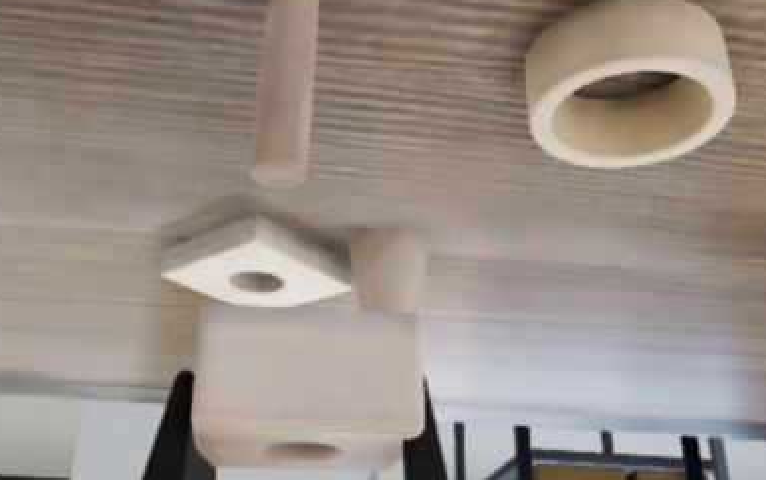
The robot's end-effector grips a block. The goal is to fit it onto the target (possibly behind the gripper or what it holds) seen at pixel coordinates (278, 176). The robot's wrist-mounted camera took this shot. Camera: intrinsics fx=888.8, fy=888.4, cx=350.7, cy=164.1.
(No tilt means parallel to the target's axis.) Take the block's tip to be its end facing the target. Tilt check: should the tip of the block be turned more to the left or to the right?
right

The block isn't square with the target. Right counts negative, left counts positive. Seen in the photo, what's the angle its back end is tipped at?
-2°

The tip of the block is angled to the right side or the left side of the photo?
It is angled to the left side.

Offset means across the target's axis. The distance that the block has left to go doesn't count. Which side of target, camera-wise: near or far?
Far.

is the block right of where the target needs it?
yes

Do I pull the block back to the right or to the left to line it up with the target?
left

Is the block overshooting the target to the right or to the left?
right
